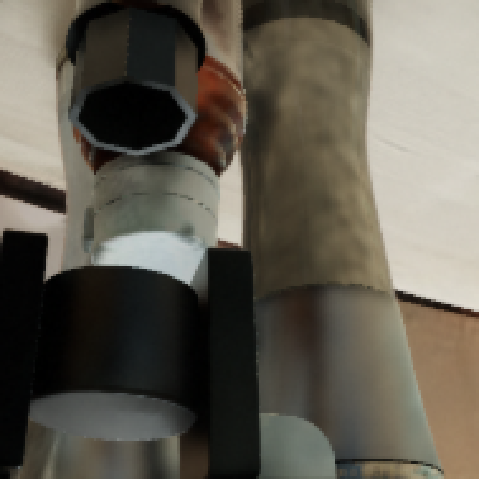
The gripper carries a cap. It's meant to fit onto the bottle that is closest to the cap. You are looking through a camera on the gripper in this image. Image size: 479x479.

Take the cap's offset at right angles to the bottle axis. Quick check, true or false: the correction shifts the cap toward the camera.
True

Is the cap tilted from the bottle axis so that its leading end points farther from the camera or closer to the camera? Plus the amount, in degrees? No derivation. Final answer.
1° closer

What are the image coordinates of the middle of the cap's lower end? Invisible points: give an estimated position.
(119,301)

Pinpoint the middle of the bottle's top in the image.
(131,118)

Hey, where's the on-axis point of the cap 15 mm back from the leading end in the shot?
(112,387)

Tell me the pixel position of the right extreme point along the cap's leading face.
(199,305)

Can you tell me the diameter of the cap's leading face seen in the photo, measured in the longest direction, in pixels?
161

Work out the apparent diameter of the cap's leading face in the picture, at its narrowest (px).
66

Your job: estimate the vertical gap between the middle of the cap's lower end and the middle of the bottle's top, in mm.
28.5

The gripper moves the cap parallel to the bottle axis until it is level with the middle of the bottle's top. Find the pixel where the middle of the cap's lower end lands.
(129,159)
